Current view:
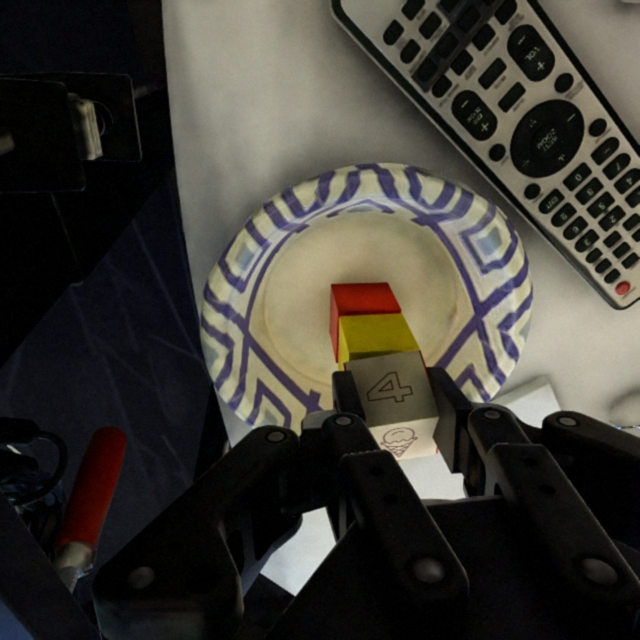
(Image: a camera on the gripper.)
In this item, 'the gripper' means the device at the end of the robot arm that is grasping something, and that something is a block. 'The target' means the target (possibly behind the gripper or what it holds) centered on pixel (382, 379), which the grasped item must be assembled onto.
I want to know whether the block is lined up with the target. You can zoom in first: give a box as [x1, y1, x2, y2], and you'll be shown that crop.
[270, 310, 440, 480]
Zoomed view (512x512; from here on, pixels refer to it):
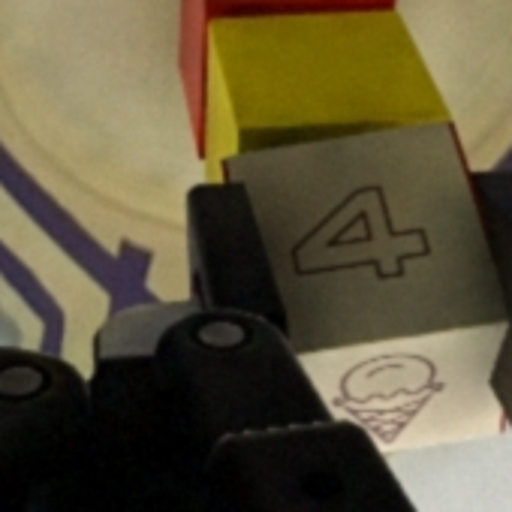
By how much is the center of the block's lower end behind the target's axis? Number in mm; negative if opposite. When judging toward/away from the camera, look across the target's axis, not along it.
-6.2
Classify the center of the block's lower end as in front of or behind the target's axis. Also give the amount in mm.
In front, 6.2 mm
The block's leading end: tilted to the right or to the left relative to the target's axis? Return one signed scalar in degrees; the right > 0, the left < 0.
+5
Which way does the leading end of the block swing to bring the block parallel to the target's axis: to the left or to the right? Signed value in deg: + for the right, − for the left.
-5
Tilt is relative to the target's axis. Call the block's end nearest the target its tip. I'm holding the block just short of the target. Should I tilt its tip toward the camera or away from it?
Away from the camera.
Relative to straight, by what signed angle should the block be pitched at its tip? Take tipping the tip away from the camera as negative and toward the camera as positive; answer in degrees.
-15°
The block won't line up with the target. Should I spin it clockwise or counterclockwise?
Spin it 9° clockwise.
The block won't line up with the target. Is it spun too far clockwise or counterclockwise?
It's spun 9° too far counterclockwise.
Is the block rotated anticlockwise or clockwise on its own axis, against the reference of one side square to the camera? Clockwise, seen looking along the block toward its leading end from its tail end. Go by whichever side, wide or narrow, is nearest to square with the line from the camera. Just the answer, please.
Clockwise
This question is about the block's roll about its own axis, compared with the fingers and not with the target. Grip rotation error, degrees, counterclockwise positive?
+8°
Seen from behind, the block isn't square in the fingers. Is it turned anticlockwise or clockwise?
anticlockwise
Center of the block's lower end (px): (339, 201)
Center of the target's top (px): (339, 209)
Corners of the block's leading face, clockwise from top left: (218, 155), (452, 117), (448, 242), (238, 275)
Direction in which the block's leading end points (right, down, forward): [-0.10, -0.73, 0.68]
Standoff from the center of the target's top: 5.6 mm
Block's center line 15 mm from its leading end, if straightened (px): (365, 276)
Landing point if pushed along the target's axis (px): (330, 175)
